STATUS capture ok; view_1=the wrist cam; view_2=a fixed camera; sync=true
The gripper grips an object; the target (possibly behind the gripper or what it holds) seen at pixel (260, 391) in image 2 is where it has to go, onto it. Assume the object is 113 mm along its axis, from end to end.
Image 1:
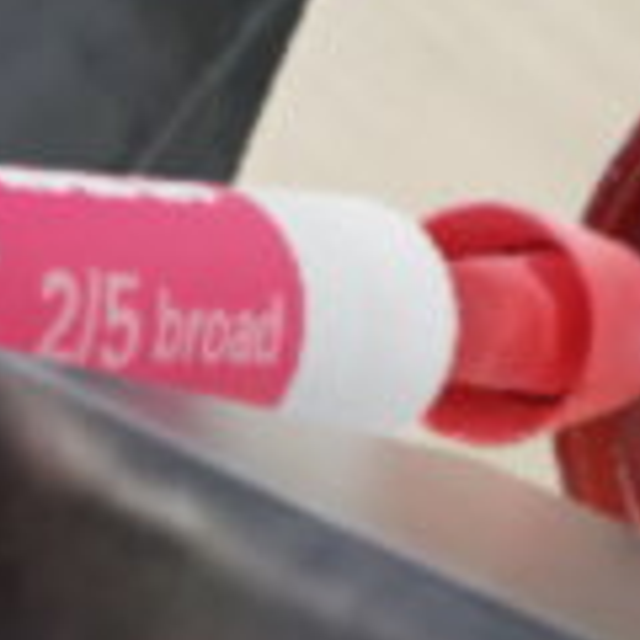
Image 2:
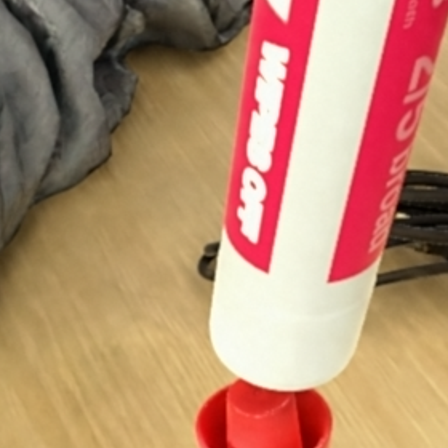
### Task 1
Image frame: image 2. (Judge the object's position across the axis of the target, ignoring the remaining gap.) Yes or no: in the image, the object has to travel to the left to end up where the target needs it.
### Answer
Yes
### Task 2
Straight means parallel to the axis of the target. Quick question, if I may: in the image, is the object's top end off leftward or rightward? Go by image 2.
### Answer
It is off 10° rightward.
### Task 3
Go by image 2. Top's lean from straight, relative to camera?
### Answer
6° toward the camera.
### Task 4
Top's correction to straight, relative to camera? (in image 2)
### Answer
6° away from the camera.
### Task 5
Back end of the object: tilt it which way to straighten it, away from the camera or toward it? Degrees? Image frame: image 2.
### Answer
Away from the camera, 6°
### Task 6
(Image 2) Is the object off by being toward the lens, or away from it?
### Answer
Toward the lens, 1.4 mm.
